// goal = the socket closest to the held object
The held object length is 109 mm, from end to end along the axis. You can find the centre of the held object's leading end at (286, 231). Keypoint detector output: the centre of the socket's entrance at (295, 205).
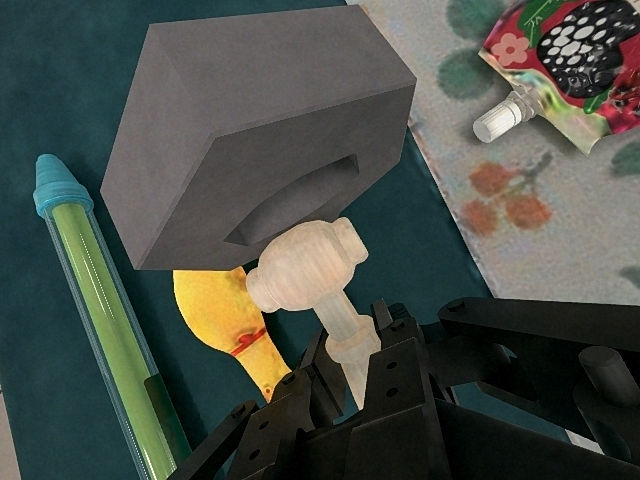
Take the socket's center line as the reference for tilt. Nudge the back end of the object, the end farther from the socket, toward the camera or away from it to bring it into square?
Toward the camera

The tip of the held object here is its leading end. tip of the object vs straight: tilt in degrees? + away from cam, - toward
-21°

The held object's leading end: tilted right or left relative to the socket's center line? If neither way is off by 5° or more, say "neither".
neither

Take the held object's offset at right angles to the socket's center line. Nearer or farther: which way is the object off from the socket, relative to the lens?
Farther

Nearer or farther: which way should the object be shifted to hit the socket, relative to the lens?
Nearer

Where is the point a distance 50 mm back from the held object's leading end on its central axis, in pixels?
(349, 333)

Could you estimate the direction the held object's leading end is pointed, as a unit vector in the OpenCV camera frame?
[-0.51, -0.84, -0.17]

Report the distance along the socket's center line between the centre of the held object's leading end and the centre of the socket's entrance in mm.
2.9 mm

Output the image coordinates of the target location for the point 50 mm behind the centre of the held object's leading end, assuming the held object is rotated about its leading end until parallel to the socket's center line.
(354, 349)

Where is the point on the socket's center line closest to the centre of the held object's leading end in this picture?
(299, 212)

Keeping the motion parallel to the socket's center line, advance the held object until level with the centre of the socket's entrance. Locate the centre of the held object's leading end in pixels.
(282, 225)

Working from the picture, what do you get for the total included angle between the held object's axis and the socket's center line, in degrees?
21°
